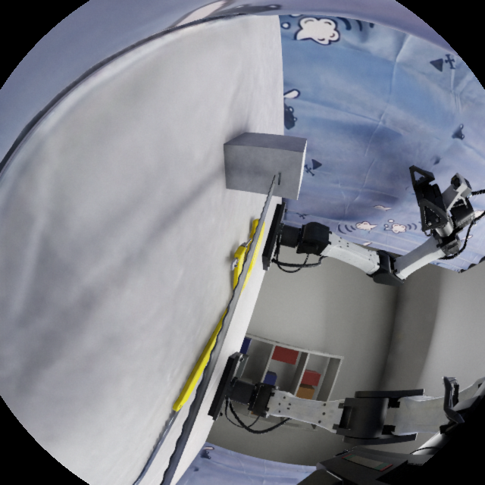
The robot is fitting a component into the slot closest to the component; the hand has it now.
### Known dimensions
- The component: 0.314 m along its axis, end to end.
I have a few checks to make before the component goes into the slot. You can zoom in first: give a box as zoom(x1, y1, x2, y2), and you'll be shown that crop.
zoom(220, 140, 320, 240)
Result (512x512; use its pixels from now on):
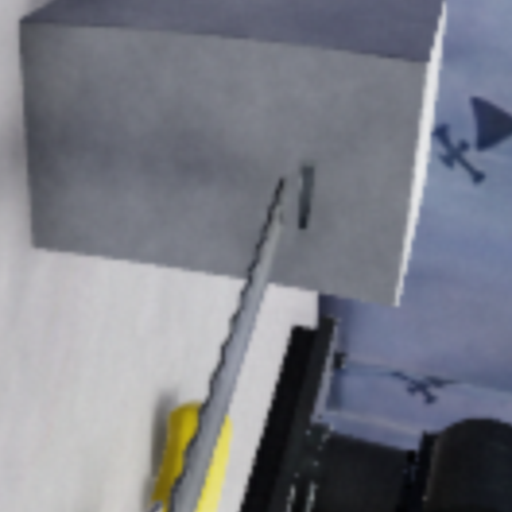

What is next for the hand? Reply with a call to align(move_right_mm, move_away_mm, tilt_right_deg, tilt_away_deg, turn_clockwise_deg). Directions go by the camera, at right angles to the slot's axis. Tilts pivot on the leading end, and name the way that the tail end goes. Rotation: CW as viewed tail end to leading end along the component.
align(2.8, -0.3, -4, 1, 0)

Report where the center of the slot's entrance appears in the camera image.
[304, 197]

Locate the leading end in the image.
[285, 196]

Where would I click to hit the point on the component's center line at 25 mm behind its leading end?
[263, 264]

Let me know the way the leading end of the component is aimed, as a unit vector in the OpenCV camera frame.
[0.27, -0.66, 0.70]

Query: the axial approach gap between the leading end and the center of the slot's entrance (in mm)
2.1

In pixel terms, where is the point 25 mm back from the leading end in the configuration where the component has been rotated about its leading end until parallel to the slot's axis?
[251, 261]

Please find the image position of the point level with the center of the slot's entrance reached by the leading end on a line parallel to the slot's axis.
[288, 191]
